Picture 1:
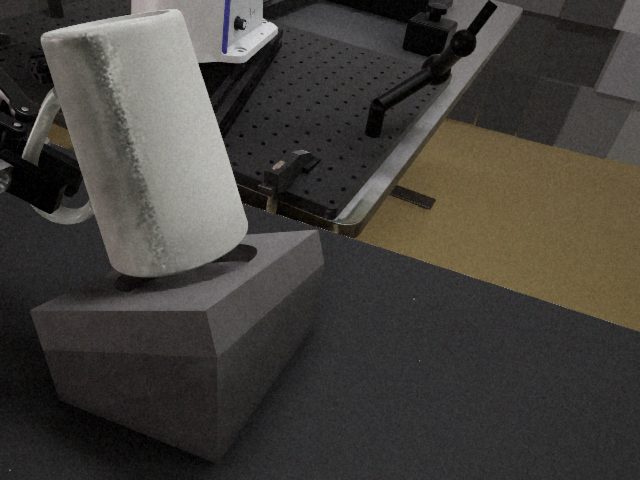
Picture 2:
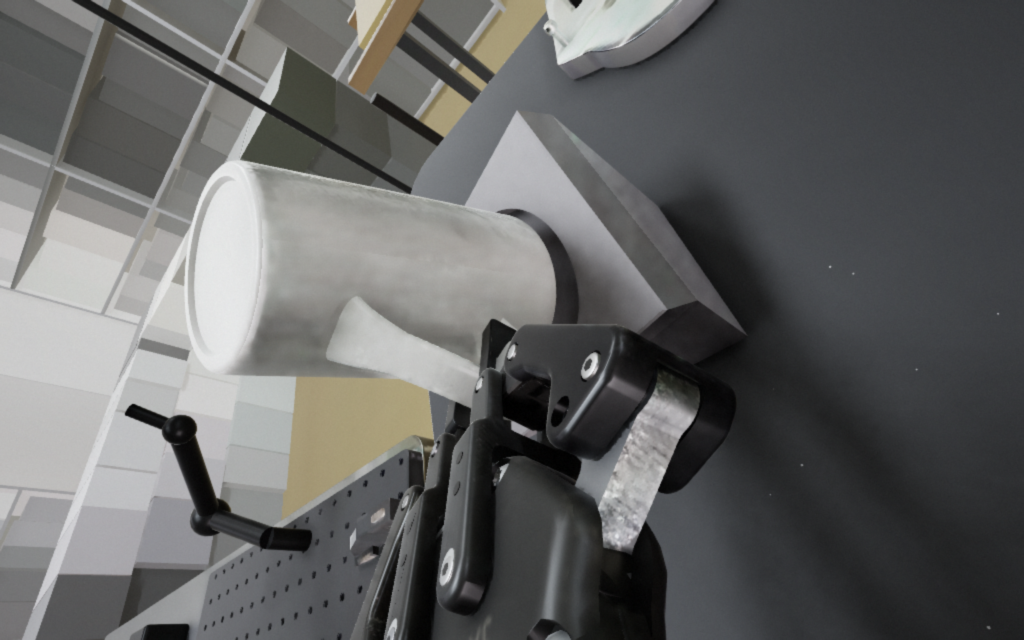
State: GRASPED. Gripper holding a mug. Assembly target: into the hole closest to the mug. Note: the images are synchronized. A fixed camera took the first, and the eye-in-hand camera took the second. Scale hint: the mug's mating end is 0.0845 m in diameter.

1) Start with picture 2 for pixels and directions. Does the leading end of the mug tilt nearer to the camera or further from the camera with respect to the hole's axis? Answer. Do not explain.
further
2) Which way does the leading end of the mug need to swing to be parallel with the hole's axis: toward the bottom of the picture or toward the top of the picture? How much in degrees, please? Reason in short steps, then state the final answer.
Leading end at (491, 297)
50 mm back along its center line: (410, 288)
If it were straight, that would be at (405, 314)
The difference has a component of 24.4 px toward the top of the picture
At about 2.28 px/mm, that's 24.4 / 2.28 = 10.7 mm
Its back end leans asin(10.7 / 50) = 12° that way, so its leading end points toward the bottom of the picture
So: 12° up
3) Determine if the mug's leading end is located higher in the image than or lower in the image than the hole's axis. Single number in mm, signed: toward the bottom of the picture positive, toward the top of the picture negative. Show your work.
Leading end at (491, 297), hole at (514, 293)
Gap along the axis ≈ 16.5 mm
Pushed straight in, it lands at (514, 293)
Its miss has a component of 0.2 px toward the top of the picture
Scale that way ≈ 1.89 px/mm
Offset = 0.2 / 1.89 = 0.1 mm
So: -0.1
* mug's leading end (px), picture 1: (180, 240)
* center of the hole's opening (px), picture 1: (187, 265)
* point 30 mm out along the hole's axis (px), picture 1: (175, 219)
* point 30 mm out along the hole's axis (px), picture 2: (469, 302)
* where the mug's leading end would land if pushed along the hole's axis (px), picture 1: (187, 265)
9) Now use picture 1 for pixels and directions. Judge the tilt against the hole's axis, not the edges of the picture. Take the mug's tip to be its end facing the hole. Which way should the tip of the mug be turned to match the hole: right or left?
Left
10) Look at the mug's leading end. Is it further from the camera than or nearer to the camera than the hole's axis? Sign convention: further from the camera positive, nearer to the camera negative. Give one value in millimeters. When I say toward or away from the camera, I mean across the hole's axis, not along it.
-0.2
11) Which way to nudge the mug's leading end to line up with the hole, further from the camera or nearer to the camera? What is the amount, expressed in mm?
0.2 mm further
